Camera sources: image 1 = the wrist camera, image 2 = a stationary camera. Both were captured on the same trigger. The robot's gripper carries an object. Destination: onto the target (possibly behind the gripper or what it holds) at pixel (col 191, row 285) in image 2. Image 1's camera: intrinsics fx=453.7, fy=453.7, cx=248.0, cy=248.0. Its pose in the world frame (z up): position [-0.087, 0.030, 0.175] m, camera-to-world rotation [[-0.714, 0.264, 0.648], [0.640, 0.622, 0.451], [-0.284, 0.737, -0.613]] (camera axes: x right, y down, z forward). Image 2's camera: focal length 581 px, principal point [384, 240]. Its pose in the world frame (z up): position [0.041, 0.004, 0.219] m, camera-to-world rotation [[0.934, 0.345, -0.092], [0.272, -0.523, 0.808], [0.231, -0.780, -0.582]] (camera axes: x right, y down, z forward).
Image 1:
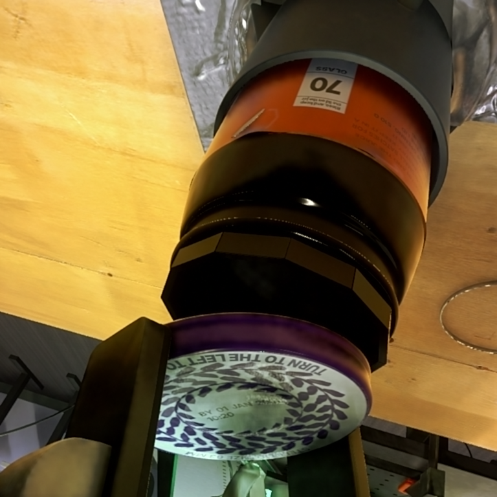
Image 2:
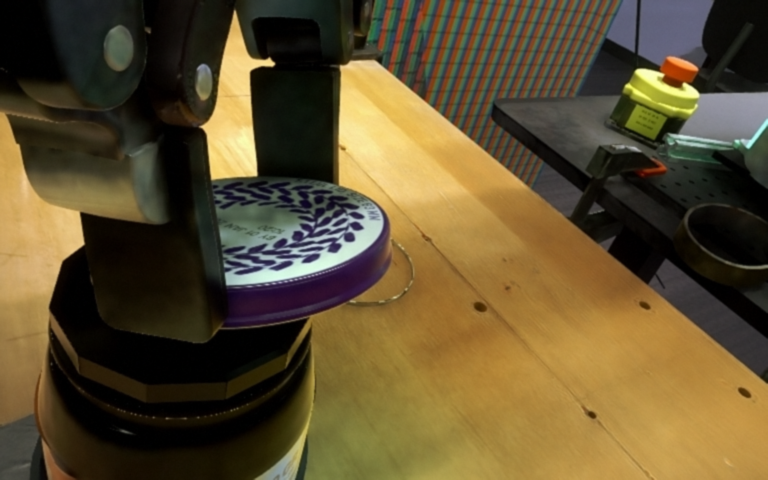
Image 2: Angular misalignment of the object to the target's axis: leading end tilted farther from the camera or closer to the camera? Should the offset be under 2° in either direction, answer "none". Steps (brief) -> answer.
If it were straight, the object would be seen about 51° from end-on
It's seen about 65° from end-on
Its back end leans 65 - 51 = 14° farther from the camera, so its leading end points closer to the camera
Answer: Closer
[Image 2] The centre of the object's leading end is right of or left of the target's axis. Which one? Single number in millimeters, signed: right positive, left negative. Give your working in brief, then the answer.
Leading end at [249, 252], target at [191, 285]
Gap along the axis ≈ 11.7 mm
Pushed straight on, it lands at [245, 288]
Its miss has a component of 53.6 px right
Scale that way ≈ 4.27 px/mm
Offset = 53.6 / 4.27 = 12.6 mm
Answer: 12.6
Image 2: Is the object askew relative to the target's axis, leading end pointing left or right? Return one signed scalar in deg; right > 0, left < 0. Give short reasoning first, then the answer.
Leading end at [249, 252]
10 mm back along its center line: [246, 212]
If it were straight, that would be at [253, 217]
The difference has a component of 7.5 px left
At about 4.54 px/mm, that's 7.5 / 4.54 = 1.7 mm
Its back end leans asin(1.7 / 10) = 10° that way, so its leading end points right
Answer: 10
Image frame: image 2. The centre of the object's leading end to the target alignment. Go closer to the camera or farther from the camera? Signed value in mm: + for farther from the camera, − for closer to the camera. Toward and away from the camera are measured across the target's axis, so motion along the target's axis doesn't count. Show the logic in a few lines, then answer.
Image 2: leading end at [249, 252], target at [191, 285]
Image 1: leading end at [239, 385], target at [269, 329]
Let g be the gap along the axis, d the offset away from image 2's camera, and s the offset to the right in image 2
s ≈ 12.5 mm
In image 2 it looks 8.2 mm out along the axis: 0.73 g + 0.68 d - 0.04 s = 8.2
In image 1 it looks -3.4 mm across the axis (right is positive): 0.96 d - 0.28 s = -3.4
Solving: g = 11.8 mm, d = 0.1 mm
Answer: -0.1
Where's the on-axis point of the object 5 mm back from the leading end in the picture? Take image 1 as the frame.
[239, 404]
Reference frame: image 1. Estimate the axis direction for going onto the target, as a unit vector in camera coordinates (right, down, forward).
[0.28, -0.74, 0.61]
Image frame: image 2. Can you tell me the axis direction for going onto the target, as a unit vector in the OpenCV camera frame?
[-0.23, 0.78, 0.58]
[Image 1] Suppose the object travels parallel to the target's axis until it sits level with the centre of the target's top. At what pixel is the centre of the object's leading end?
[251, 346]
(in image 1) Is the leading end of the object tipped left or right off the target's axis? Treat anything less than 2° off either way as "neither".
Left
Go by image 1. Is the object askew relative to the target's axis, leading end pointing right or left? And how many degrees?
Left, 17°
